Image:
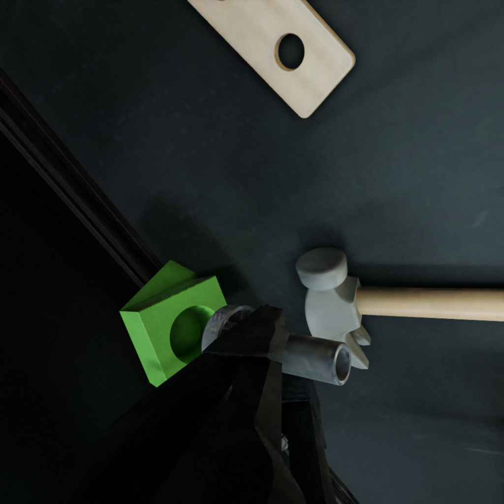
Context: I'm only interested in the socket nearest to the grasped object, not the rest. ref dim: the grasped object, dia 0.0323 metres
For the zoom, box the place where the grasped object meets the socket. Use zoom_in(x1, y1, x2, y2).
zoom_in(110, 150, 410, 450)
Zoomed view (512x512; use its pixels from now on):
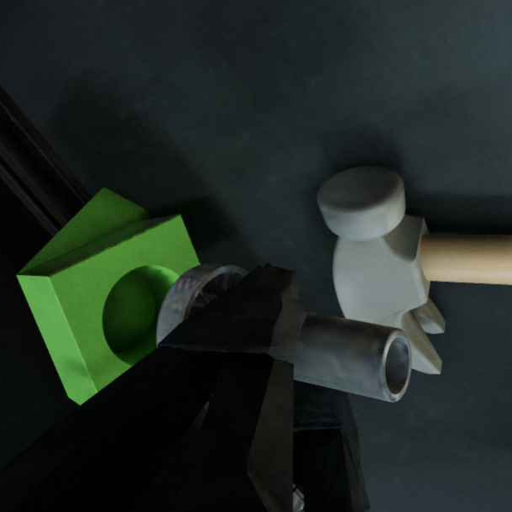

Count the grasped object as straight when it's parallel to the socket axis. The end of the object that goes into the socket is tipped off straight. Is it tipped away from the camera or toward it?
toward

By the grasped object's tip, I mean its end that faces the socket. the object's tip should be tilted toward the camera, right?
no

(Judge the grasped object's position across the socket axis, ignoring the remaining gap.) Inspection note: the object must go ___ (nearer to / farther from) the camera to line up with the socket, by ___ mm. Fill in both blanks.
Farther from, 8.1 mm

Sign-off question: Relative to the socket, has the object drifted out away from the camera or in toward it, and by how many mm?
In toward the camera, 8.1 mm

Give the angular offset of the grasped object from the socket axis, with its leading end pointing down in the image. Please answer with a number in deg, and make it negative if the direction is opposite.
-1

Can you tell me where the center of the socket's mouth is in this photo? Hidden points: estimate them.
(150, 315)

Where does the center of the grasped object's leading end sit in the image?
(200, 323)

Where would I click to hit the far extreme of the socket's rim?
(192, 322)

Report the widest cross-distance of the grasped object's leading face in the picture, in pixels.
125

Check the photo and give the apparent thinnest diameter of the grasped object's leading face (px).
84

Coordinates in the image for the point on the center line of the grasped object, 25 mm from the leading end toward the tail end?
(274, 339)

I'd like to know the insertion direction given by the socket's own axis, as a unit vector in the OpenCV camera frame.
[-0.56, 0.15, 0.81]

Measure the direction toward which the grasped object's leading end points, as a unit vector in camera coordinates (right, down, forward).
[-0.75, 0.04, 0.66]

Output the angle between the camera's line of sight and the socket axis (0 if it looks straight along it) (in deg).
25

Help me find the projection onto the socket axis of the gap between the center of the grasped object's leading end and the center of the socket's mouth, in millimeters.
48.8

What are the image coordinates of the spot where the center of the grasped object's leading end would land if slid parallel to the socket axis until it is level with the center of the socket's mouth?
(129, 311)

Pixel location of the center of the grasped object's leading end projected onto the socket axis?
(225, 328)
